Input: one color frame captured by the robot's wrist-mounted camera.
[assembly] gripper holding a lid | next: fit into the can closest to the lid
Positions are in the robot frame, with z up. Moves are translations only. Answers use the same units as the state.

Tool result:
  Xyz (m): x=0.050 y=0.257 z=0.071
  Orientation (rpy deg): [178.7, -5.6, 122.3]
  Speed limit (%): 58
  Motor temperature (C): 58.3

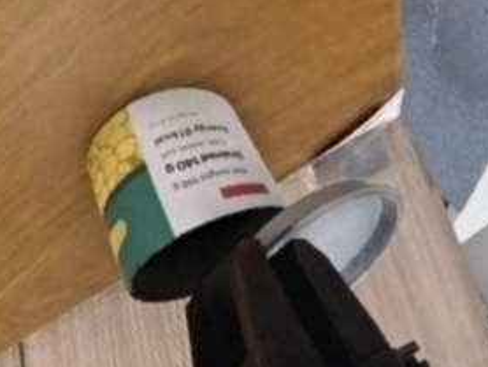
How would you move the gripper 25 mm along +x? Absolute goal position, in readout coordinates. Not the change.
x=0.075 y=0.257 z=0.071
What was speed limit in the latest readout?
58%
